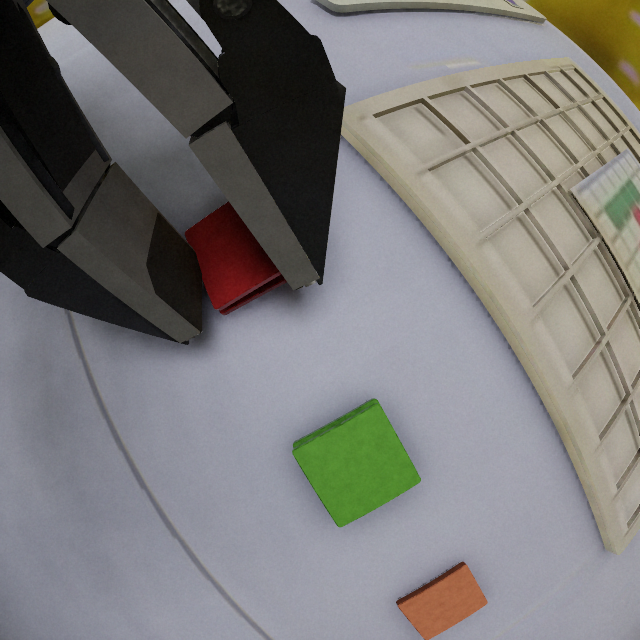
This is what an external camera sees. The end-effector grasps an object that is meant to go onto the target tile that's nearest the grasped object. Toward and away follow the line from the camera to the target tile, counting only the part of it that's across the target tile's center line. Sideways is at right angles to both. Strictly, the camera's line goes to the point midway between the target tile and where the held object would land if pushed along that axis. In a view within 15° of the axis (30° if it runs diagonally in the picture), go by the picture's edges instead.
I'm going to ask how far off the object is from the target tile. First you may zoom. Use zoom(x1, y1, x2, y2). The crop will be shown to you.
zoom(170, 190, 380, 400)
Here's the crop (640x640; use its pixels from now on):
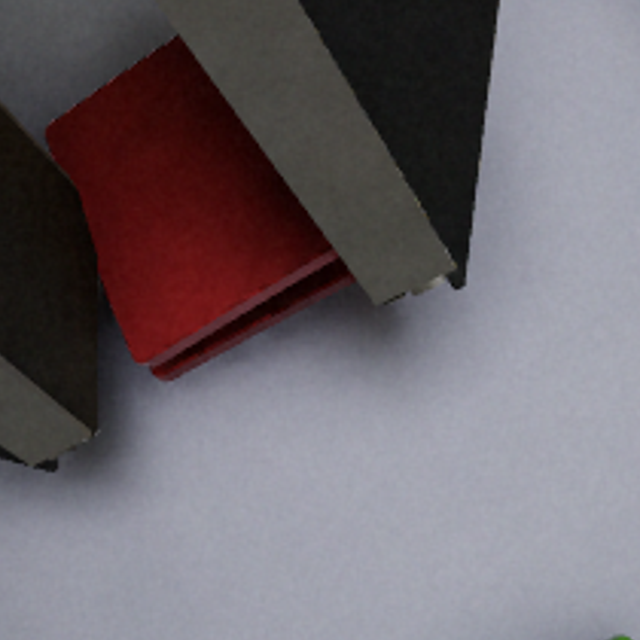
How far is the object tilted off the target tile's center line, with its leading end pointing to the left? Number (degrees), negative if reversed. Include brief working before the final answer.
Leading end at (214, 173)
10 mm back along its center line: (161, 139)
If it were straight, that would be at (189, 122)
The difference has a component of 32.8 px to the left
At about 12.71 px/mm, that's 32.8 / 12.71 = 2.6 mm
Its upper end leans asin(2.6 / 10) = 15° that way, so its leading end points to the right
So: -15
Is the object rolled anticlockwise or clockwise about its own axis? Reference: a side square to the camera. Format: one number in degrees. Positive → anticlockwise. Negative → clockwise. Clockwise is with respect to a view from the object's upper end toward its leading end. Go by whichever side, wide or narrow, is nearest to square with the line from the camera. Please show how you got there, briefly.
Across its leading end, its midline runs from (100, 248) to (338, 96)
Square to the camera, that would run from (136, 296) to (295, 52)
So it's rolled about 28° clockwise
So: -28
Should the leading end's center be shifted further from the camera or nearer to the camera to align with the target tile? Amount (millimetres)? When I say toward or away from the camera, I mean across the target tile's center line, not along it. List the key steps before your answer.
Leading end at (214, 173), target tile at (218, 198)
Gap along the axis ≈ 6.3 mm
Pushed straight on, it lands at (227, 200)
Its miss has a component of 5.3 px nearer to the camera
Scale that way ≈ 9.5 px/mm
Offset = 5.3 / 9.5 = 0.6 mm
So: Further, 0.6 mm
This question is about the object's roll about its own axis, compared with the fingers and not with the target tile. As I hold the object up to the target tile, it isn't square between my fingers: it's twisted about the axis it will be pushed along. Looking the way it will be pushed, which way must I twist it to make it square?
Clockwise
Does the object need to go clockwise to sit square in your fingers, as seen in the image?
Yes
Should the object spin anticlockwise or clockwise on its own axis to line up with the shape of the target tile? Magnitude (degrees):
Anticlockwise, 2 degrees
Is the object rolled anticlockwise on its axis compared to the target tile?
No
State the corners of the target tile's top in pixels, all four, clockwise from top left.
(52, 157), (282, 37), (405, 247), (153, 382)
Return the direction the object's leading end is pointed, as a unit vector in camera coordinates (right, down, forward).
[0.19, 0.06, 0.98]
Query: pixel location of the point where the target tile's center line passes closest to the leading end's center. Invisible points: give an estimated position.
(205, 171)
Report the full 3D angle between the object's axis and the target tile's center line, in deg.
15 degrees
